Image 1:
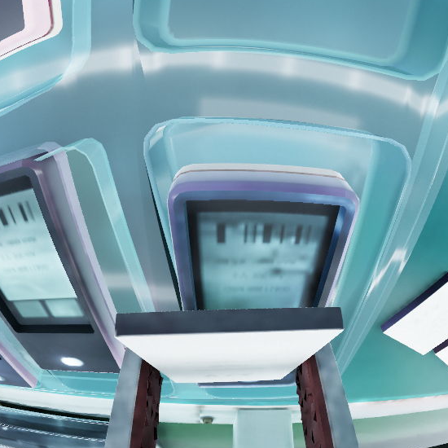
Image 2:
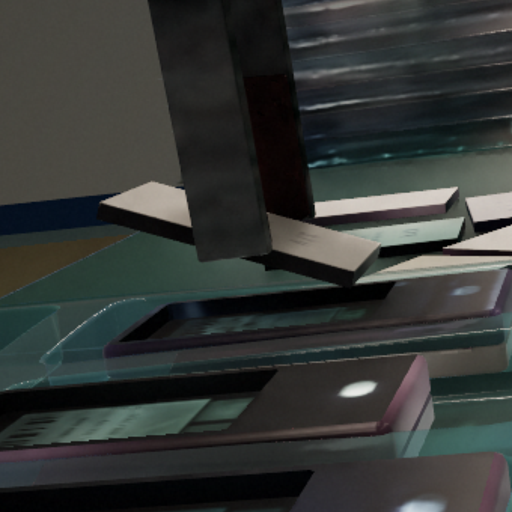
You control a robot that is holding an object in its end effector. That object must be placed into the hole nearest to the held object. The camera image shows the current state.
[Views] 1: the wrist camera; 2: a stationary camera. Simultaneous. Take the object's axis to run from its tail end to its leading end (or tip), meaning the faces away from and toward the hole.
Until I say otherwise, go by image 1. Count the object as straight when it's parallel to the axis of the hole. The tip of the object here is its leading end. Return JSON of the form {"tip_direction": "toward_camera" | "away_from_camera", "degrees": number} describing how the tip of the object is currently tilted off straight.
{"tip_direction": "toward_camera", "degrees": 21}
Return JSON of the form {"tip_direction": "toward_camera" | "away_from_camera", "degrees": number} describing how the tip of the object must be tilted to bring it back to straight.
{"tip_direction": "away_from_camera", "degrees": 21}
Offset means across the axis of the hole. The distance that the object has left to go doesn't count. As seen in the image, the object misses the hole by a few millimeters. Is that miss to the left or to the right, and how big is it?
To the left, 10.2 mm
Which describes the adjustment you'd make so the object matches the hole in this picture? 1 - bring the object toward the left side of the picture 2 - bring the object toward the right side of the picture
2
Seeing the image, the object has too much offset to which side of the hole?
The left
